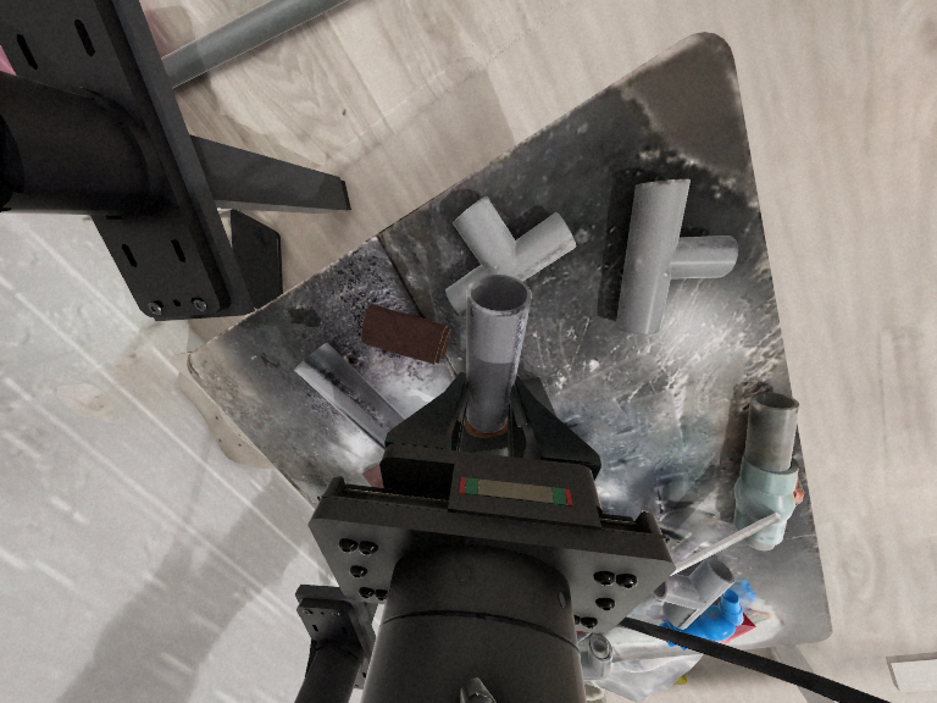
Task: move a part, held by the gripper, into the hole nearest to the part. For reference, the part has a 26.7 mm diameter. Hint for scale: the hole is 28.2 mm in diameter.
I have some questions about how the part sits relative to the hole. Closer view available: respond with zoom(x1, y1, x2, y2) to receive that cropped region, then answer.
zoom(430, 280, 620, 470)
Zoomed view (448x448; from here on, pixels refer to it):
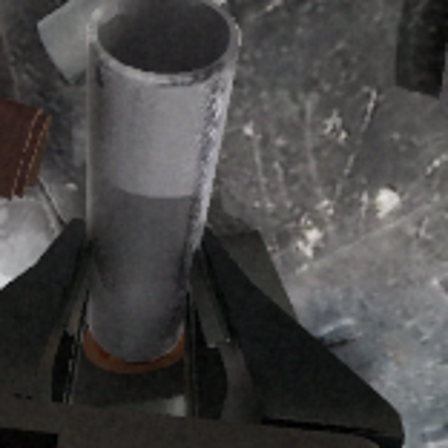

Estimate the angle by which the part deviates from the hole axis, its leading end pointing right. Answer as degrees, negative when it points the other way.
-9

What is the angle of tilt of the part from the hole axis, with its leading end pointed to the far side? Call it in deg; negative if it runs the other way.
27

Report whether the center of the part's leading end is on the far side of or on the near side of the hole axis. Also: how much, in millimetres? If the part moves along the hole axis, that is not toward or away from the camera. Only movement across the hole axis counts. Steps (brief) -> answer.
Leading end at (136, 317), hole at (142, 333)
Gap along the axis ≈ 8.6 mm
Pushed straight in, it lands at (141, 343)
Its miss has a component of 9.9 px to the near side
Scale that way ≈ 2.1 px/mm
Offset = 9.9 / 2.1 = 4.7 mm
Answer: Near side, 4.7 mm

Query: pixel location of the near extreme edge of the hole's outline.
(149, 363)

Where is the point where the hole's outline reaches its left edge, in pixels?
(94, 343)

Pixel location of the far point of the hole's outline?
(136, 306)

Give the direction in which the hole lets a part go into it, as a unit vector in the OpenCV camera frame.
[0.21, 0.91, 0.36]

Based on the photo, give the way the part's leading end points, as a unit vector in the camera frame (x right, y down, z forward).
[0.00, 0.67, 0.74]

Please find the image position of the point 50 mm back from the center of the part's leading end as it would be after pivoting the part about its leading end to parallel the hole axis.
(99, 151)
